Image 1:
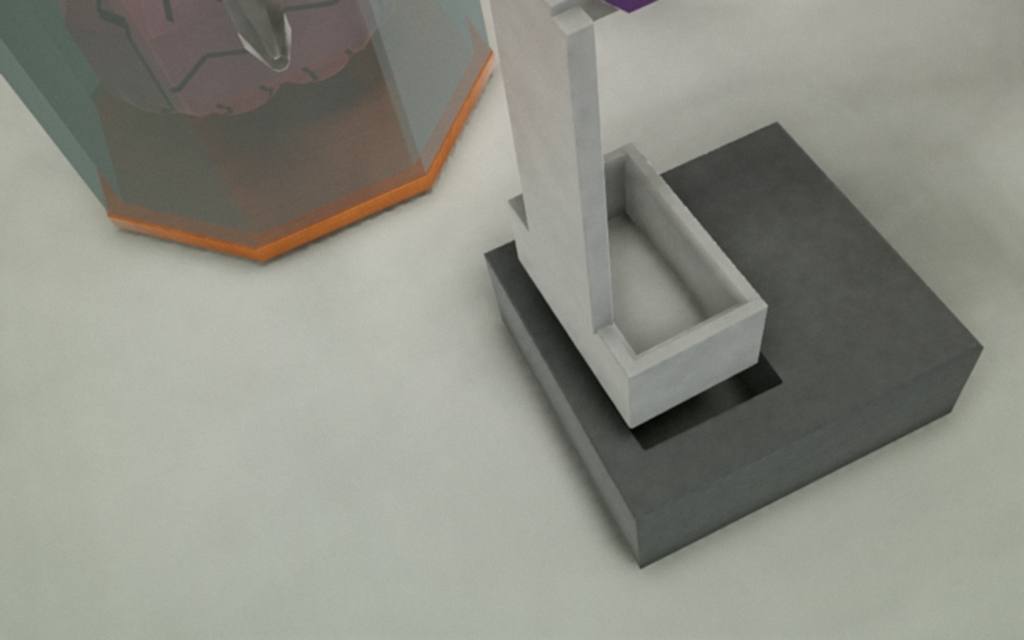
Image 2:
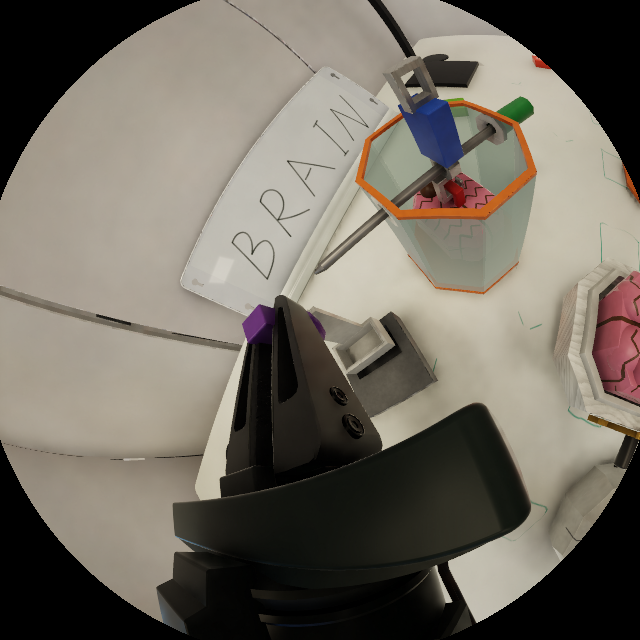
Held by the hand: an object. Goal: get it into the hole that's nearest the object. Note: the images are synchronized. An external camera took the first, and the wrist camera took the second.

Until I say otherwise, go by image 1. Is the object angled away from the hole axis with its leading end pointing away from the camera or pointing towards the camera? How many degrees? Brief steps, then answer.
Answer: If it were straight, the object would be seen about 34° from end-on
It's seen about 33° from end-on
Its rear end leans 34 - 33 = 1° towards the camera, so its leading end points away from the camera
Final answer: Away, 1°
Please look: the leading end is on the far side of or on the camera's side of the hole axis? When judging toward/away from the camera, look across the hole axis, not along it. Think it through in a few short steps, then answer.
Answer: Image 1: leading end at [632, 308], hole at [651, 324]
Image 2: leading end at [367, 347], hole at [372, 352]
Let g be the gap along the axis, d the offset away from image 1's camera, and s the offset to the right in image 1
s ≈ -3.0 mm
In image 1 it looks 2.8 mm out along the axis: 0.54 g + 0.84 d + 0.01 s = 2.8
In image 2 it looks 4.4 mm out along the axis: 0.41 g - 0.86 d - 0.29 s = 4.4
Solving: g = 6.7 mm, d = -0.9 mm
Final answer: Camera's side
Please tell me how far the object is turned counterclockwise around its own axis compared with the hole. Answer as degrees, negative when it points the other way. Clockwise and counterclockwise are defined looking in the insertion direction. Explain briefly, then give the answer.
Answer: Across its leading end, its midline runs from [570, 338] to [691, 278]
Matched to the hole, that would run from [569, 336] to [693, 280]
So it's rolled about 2° counterclockwise
Final answer: +2
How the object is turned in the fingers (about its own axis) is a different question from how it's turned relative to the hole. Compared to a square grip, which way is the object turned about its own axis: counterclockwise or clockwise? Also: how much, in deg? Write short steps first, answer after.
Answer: Across its leading end, its midline runs from [570, 338] to [691, 278]
Square in the fingers, that would run from [570, 337] to [692, 278]
So it's rolled about 1° counterclockwise
Final answer: Counterclockwise, 1°
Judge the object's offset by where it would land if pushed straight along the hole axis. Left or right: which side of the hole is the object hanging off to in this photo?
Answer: left
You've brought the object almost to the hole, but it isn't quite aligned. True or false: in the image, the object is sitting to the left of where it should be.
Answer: True
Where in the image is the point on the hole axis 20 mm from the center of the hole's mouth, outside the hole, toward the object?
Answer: [648, 253]
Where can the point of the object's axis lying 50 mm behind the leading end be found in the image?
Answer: [625, 80]
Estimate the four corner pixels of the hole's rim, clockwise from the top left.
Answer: [532, 272], [659, 214], [783, 382], [640, 452]
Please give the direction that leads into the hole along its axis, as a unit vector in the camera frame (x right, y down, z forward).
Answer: [0.14, 0.54, 0.83]
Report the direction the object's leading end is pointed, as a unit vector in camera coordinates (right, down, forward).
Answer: [0.12, 0.54, 0.83]
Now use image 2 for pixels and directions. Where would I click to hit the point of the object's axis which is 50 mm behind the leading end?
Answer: [330, 340]
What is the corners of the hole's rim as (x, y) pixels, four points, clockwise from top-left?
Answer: [346, 352], [385, 323], [402, 351], [359, 379]
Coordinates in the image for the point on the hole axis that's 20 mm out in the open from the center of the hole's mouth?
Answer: [361, 349]
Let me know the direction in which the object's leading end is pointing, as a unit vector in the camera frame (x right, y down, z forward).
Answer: [0.60, 0.18, 0.78]
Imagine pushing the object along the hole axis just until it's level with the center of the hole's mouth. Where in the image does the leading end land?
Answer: [371, 348]
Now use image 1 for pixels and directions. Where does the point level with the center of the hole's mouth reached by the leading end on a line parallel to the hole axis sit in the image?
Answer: [633, 329]
